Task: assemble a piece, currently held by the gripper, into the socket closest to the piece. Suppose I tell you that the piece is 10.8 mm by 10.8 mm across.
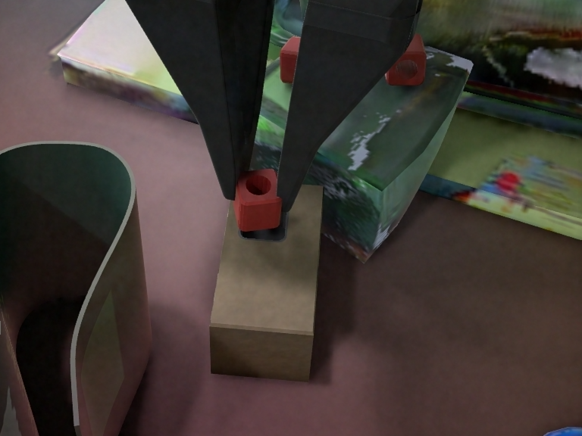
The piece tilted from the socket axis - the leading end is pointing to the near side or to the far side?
Far side
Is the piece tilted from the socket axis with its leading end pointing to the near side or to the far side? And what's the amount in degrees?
Far side, 5°
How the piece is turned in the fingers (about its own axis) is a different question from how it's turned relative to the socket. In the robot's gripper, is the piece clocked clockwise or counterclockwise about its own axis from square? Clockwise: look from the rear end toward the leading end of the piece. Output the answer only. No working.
Counterclockwise
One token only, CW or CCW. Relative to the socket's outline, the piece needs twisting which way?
CW
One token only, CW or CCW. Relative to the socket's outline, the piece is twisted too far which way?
CCW
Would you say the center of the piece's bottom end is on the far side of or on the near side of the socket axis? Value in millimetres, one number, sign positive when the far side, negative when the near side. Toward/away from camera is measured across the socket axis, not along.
-1.6
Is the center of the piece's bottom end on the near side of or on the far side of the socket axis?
Near side
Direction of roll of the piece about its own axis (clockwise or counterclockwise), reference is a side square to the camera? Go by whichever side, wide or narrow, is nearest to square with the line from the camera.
Counterclockwise
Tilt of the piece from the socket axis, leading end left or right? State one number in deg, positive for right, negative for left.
-2
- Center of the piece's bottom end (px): (256, 214)
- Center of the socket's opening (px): (263, 222)
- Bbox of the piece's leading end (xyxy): [231, 195, 280, 233]
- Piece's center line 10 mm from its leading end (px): (258, 190)
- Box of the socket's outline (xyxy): [239, 205, 287, 241]
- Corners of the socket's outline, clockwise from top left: (244, 205), (287, 208), (284, 241), (239, 237)
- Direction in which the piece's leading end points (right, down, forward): [-0.08, 0.60, 0.79]
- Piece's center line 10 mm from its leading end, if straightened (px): (256, 187)
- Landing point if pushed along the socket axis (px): (255, 227)
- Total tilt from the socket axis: 5°
